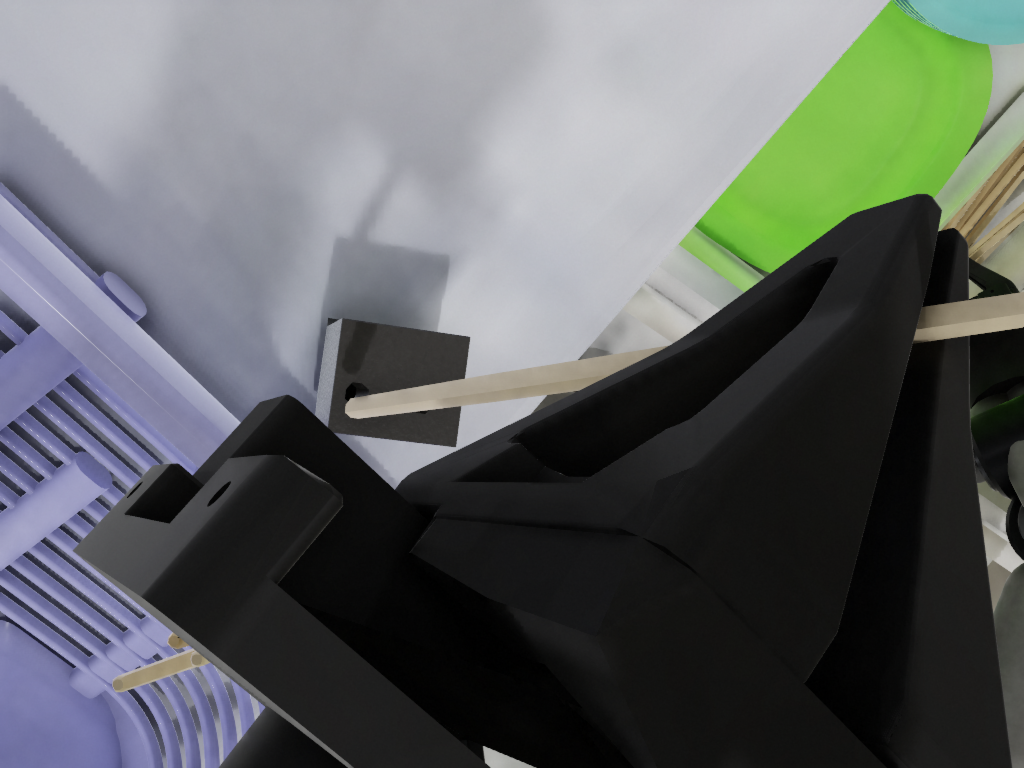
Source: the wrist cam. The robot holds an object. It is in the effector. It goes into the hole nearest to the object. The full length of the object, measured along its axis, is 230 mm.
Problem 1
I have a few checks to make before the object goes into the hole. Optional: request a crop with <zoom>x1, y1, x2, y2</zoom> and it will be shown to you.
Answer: <zoom>290, 350, 390, 450</zoom>
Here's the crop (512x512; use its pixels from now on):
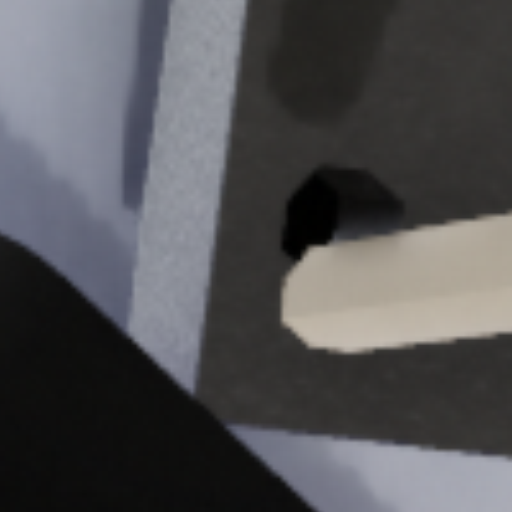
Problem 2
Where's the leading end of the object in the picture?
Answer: [324, 300]
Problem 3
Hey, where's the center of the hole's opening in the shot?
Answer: [342, 225]
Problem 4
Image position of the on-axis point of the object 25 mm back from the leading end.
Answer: [479, 277]
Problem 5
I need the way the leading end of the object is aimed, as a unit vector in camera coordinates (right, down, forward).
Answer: [-0.47, 0.07, 0.88]
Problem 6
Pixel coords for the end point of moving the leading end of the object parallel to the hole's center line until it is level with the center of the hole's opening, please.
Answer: [291, 289]
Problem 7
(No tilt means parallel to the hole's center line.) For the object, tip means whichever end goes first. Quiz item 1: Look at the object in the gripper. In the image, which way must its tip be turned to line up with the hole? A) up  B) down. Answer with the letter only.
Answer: A
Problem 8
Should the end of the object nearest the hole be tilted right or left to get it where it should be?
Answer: right
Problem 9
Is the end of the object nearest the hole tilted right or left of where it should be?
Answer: left
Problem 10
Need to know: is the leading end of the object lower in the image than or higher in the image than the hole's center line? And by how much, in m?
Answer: Lower, 0.0039 m
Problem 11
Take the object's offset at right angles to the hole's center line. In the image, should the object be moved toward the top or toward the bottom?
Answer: Top
